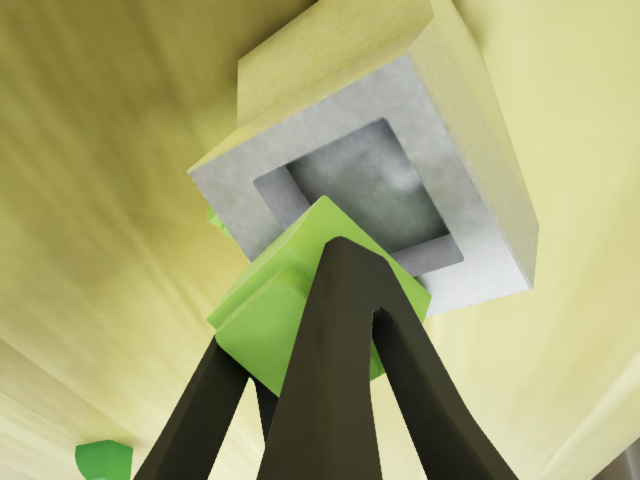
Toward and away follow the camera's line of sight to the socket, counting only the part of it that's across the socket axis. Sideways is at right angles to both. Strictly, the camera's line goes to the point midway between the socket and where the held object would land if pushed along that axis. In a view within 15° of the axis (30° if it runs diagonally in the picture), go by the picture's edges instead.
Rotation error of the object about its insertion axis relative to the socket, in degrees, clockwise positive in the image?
-17
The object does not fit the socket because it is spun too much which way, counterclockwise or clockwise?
counterclockwise
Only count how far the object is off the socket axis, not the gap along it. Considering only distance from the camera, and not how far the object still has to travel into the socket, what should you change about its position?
Move it closer to the camera
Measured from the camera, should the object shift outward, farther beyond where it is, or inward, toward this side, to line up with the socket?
Inward
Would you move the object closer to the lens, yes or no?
Yes
